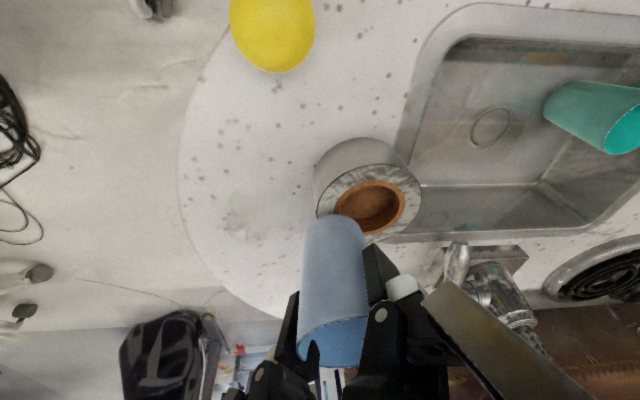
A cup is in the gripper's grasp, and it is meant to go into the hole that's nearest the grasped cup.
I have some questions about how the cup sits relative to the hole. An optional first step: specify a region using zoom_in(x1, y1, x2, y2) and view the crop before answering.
zoom_in(230, 160, 470, 400)
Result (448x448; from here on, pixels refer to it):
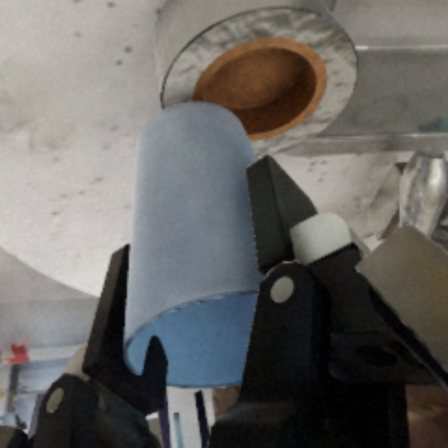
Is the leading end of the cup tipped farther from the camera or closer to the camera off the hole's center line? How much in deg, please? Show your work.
If it were straight, the cup would be seen about 48° from end-on
It's seen about 46° from end-on
Its tail end leans 48 - 46 = 2° closer to the camera, so its leading end points farther from the camera
Final answer: farther, 2 deg
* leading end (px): (190, 141)
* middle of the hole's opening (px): (260, 94)
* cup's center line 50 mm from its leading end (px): (215, 279)
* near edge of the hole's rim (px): (251, 50)
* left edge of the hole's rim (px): (204, 109)
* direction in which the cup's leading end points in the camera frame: [-0.09, -0.59, 0.80]
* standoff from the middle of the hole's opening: 10.4 mm
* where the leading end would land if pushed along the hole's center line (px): (186, 120)
